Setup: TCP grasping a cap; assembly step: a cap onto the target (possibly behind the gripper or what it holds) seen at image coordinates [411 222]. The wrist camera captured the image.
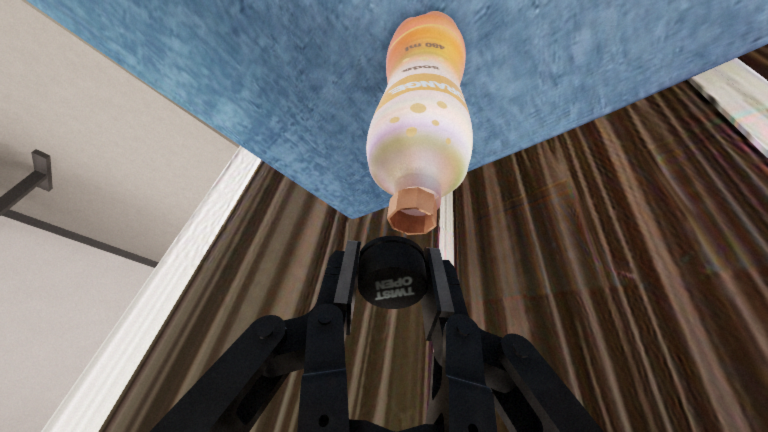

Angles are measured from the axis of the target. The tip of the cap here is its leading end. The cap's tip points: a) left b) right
a

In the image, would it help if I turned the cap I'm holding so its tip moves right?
Yes

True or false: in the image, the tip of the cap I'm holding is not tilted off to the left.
False

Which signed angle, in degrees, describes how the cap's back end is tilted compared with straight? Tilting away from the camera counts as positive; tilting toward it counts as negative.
-19°

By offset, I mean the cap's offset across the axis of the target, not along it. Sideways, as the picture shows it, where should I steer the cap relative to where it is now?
Further right

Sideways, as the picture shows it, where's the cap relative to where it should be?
Too far left

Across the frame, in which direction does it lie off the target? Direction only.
left
